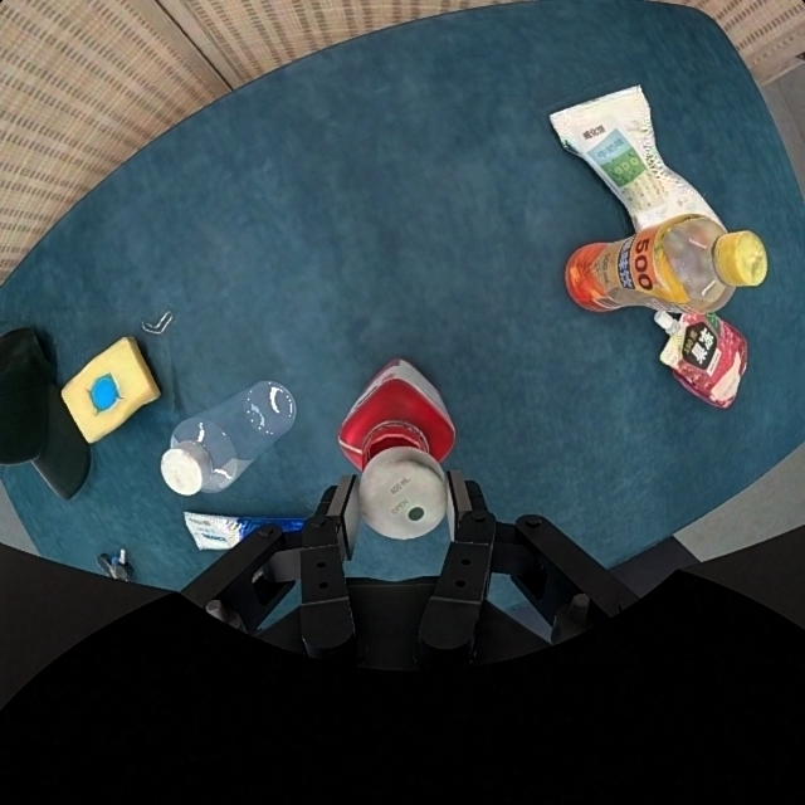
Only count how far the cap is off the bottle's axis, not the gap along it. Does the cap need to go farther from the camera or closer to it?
Closer to the camera, by 3.1 mm.
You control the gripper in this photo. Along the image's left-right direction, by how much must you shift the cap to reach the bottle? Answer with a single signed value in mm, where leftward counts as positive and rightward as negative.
+5.0 mm
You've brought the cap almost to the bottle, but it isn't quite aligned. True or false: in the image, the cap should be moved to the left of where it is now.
True
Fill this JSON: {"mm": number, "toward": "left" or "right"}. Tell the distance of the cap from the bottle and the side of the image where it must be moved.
{"mm": 5.0, "toward": "left"}
